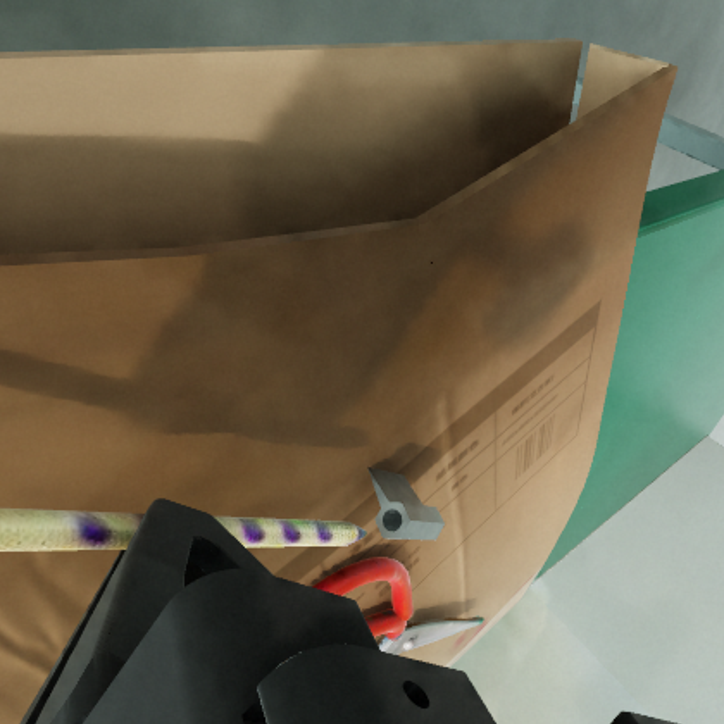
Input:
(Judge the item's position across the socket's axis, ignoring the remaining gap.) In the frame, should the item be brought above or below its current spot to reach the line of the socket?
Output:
Above
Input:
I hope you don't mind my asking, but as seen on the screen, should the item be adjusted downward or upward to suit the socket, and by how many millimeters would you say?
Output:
Upward, 5.0 mm
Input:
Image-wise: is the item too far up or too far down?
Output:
Too far down
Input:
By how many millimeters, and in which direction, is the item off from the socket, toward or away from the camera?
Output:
4.7 mm toward the camera
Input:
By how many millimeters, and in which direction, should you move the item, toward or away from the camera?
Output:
4.7 mm away from the camera
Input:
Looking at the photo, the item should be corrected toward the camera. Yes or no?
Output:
No
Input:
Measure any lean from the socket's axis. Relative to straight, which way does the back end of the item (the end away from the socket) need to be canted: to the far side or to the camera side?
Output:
Camera side
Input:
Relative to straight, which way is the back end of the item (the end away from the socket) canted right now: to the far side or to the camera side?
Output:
Far side
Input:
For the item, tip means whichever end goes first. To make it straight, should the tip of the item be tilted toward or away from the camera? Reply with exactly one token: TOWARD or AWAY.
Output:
AWAY
